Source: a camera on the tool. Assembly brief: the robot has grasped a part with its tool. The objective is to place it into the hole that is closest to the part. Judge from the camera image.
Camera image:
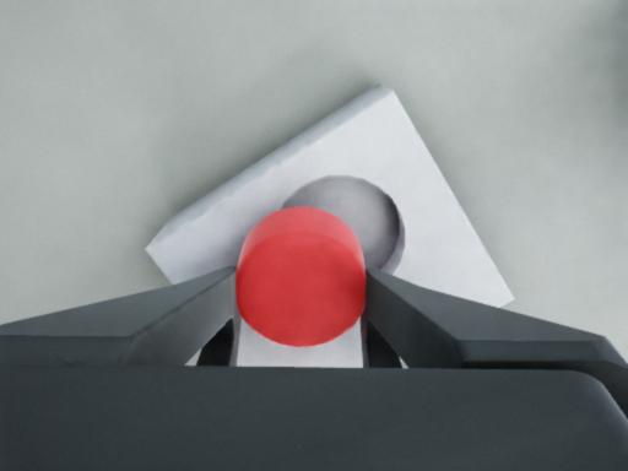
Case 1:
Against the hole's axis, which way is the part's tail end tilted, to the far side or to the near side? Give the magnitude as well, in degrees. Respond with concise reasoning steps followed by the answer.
If it were straight, the part would be seen about 20° from end-on
It's seen about 27° from end-on
Its tail end leans 27 - 20 = 7° to the far side, so its leading end points to the near side
So: 7° to the far side
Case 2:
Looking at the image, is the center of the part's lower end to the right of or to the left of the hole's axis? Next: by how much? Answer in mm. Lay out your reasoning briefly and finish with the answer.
Leading end at (301, 263), hole at (338, 240)
Gap along the axis ≈ 4.5 mm
Pushed straight in, it lands at (302, 257)
Its miss has a component of 37.7 px left
Scale that way ≈ 3.95 px/mm
Offset = 37.7 / 3.95 = 9.5 mm
So: 9.5 mm left
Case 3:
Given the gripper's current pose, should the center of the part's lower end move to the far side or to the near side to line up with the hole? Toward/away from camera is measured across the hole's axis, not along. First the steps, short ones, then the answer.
Leading end at (301, 263), hole at (338, 240)
Gap along the axis ≈ 4.5 mm
Pushed straight in, it lands at (302, 257)
Its miss has a component of 15.0 px to the far side
Scale that way ≈ 3.73 px/mm
Offset = 15.0 / 3.73 = 4.0 mm
So: Near side
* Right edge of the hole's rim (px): (405, 236)
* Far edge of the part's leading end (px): (305, 316)
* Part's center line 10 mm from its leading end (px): (301, 283)
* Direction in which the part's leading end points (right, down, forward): [0.00, -0.40, 0.91]
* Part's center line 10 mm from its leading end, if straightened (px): (301, 278)
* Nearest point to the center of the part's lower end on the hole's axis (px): (339, 246)
